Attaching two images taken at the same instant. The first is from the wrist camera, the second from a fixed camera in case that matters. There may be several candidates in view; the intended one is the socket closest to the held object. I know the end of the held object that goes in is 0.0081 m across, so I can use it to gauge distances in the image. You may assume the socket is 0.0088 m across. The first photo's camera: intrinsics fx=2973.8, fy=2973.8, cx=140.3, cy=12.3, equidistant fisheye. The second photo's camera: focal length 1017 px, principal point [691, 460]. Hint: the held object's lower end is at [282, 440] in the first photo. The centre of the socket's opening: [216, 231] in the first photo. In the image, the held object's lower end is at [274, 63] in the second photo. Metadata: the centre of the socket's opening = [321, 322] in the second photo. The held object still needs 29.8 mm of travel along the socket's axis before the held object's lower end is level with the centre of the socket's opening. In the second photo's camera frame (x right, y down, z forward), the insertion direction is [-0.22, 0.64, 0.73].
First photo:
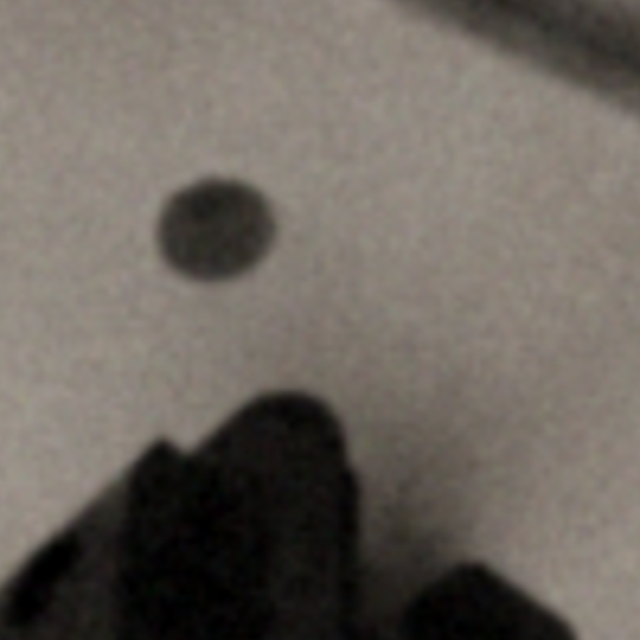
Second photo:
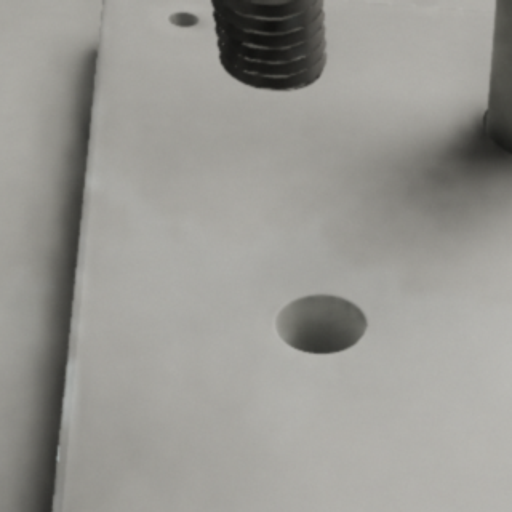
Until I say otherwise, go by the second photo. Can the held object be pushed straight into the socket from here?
No. Tilt the held object's rear end 7° further from the camera, pivoting on its leading end. Shift the held object 2.3 mm to the right and 0.9 mm further from the camera. Then guide it straight in.
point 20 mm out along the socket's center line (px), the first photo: [254, 384]
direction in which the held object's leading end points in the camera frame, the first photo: [0.00, -0.41, 0.91]
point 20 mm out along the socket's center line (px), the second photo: [310, 159]
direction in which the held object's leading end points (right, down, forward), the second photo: [-0.24, 0.54, 0.80]
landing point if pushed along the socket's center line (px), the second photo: [298, 329]
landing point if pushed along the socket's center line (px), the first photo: [222, 203]

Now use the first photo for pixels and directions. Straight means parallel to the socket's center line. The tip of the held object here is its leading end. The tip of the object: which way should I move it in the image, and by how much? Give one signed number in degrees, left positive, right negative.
5°
